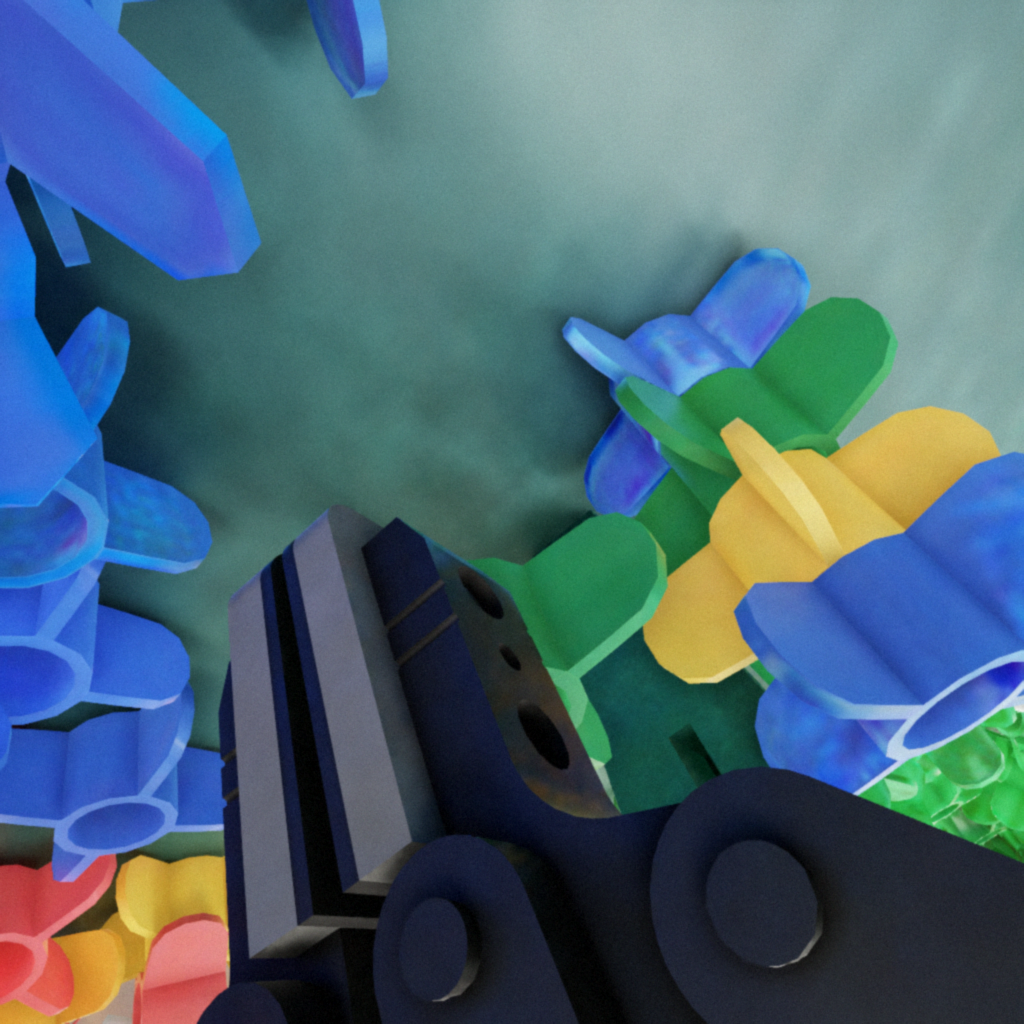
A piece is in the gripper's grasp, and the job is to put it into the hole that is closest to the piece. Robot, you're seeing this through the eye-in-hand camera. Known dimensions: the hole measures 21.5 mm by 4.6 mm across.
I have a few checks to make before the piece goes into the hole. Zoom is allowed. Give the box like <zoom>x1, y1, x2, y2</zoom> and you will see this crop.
<zoom>520, 550, 870, 900</zoom>
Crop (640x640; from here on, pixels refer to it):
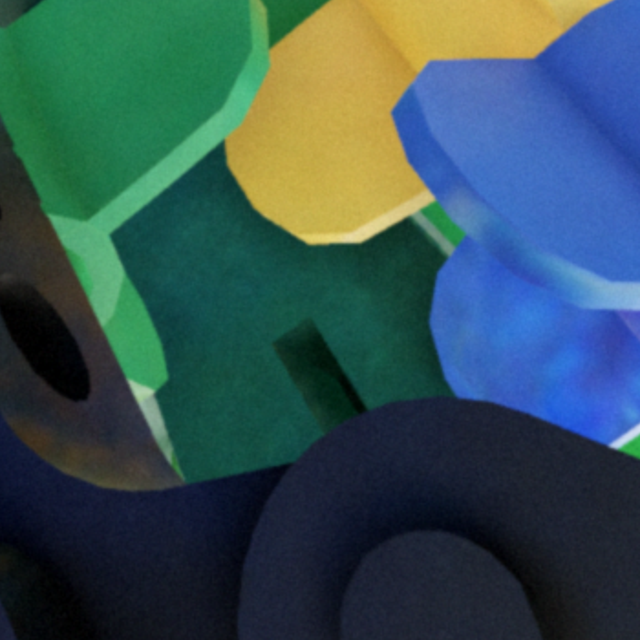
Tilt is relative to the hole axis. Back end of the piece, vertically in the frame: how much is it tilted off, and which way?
3.4°, up
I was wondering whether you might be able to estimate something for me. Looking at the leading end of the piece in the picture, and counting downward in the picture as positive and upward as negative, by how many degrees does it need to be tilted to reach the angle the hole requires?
-3.4°
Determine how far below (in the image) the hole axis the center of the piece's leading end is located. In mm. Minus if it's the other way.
-0.2
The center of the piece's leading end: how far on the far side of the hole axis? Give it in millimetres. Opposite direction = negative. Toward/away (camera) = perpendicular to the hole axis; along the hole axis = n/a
13.3
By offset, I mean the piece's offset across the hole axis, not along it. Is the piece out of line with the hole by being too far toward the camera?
No
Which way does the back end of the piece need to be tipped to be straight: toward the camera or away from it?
The back end needs to be tipped toward the camera.
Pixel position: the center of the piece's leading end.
[140, 329]
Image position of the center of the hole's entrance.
[350, 431]
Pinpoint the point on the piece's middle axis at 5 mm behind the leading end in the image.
[109, 310]
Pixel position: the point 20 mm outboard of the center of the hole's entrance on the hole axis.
[259, 388]
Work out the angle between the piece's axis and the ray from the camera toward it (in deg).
36.4°
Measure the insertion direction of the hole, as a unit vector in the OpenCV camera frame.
[0.56, 0.44, 0.70]
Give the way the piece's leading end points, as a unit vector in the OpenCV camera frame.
[0.60, 0.51, 0.62]
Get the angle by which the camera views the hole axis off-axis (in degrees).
21.9°
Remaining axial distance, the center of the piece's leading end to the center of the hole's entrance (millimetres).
17.8 mm
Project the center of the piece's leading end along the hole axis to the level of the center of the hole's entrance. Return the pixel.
[227, 370]
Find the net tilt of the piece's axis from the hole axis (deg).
6.3°
